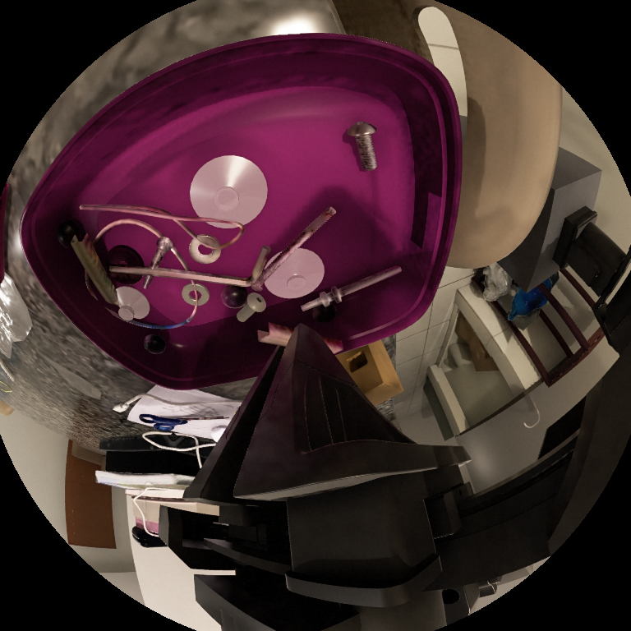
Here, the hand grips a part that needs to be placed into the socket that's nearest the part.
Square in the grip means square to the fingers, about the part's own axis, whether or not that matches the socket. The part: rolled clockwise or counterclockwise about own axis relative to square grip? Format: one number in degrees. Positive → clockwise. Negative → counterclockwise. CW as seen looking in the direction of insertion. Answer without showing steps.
14
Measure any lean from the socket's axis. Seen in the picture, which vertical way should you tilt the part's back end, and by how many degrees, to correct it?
Up, 9°
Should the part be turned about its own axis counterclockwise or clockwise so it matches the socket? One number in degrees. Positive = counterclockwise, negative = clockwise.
11
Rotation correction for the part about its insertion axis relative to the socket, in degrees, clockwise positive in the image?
-11
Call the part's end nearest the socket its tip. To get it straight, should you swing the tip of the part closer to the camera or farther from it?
closer
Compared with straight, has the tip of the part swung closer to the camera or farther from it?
farther
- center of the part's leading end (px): (336, 348)
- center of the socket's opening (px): (357, 361)
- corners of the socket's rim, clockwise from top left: (346, 360), (363, 349), (368, 363), (351, 373)
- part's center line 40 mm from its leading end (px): (275, 335)
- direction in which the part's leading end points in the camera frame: [0.68, 0.23, 0.70]
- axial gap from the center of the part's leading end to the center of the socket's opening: 21.8 mm
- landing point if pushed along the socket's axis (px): (358, 358)
